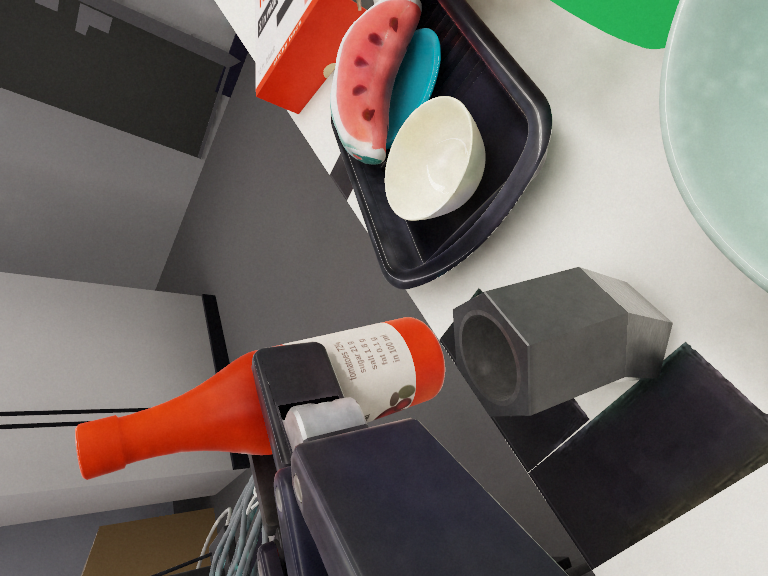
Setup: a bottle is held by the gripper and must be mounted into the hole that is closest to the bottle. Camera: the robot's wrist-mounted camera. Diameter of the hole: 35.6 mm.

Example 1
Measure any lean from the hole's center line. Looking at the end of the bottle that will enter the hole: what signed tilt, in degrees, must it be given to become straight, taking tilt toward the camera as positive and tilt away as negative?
10.4°
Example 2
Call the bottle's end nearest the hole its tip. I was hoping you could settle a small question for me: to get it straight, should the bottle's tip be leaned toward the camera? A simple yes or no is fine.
Yes
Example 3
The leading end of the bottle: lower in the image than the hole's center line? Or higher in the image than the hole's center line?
Higher
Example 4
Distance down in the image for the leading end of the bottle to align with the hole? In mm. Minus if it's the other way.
+8
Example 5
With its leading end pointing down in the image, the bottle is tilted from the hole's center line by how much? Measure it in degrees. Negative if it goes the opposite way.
+0.9
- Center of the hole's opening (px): (487, 357)
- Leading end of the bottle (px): (422, 356)
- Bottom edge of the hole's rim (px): (502, 400)
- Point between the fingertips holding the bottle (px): (278, 384)
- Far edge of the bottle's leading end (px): (402, 363)
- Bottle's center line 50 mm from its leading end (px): (299, 391)
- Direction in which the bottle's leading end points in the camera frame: [0.84, -0.15, 0.52]
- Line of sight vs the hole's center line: 58.5 deg
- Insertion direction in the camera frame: [0.91, -0.21, 0.37]
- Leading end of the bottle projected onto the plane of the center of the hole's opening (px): (480, 338)
